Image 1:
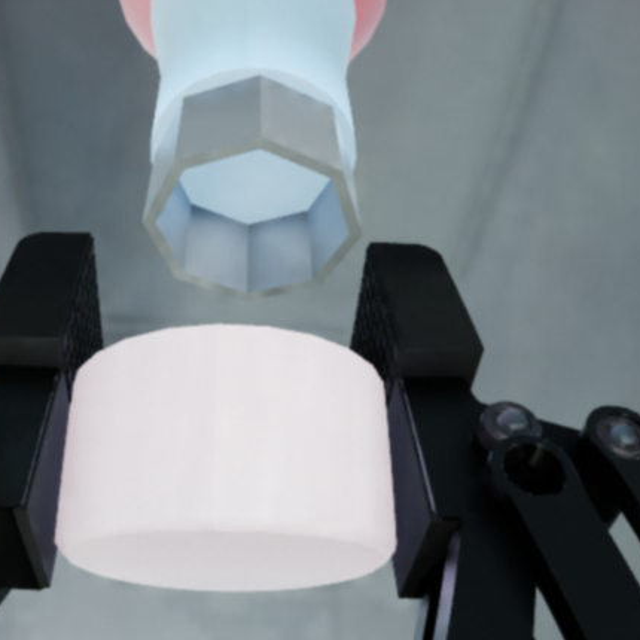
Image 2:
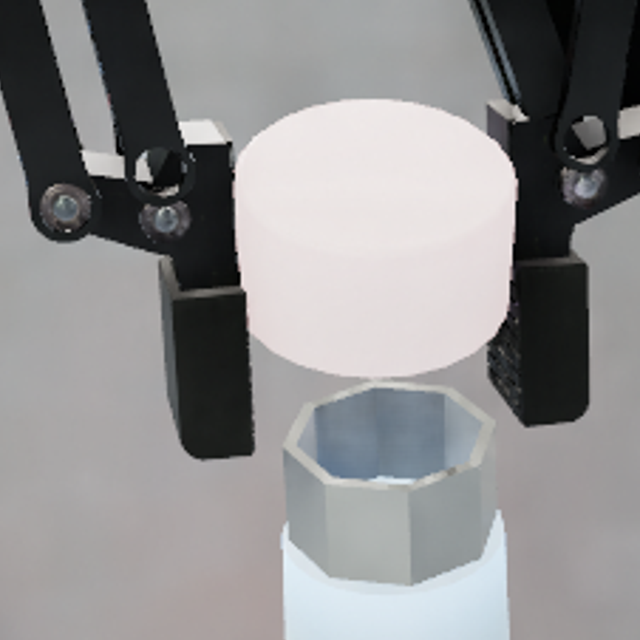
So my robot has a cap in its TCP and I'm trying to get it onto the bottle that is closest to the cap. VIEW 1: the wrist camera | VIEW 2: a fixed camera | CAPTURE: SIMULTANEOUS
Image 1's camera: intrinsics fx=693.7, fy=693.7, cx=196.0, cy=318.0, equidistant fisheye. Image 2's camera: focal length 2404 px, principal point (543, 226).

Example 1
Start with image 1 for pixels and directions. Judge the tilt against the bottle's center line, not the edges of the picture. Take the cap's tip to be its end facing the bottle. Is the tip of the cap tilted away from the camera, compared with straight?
No
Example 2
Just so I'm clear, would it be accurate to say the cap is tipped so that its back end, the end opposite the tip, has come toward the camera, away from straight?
No
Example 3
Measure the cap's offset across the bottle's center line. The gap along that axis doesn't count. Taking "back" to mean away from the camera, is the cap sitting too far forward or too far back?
too far back
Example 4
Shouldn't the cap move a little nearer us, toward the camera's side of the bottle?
Yes
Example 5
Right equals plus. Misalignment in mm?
-2 mm
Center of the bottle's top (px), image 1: (253, 227)
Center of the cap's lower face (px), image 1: (228, 403)
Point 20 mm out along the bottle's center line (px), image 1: (251, 374)
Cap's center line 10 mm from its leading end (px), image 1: (226, 503)
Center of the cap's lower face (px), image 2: (372, 291)
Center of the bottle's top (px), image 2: (390, 433)
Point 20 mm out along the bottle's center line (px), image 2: (384, 280)
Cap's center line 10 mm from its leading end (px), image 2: (374, 217)
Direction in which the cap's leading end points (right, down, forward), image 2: [-0.06, 0.82, 0.58]
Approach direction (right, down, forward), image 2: [0.00, 0.89, 0.45]
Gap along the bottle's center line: 21 mm
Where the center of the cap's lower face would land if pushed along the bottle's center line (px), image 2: (379, 453)
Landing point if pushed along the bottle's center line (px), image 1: (234, 251)
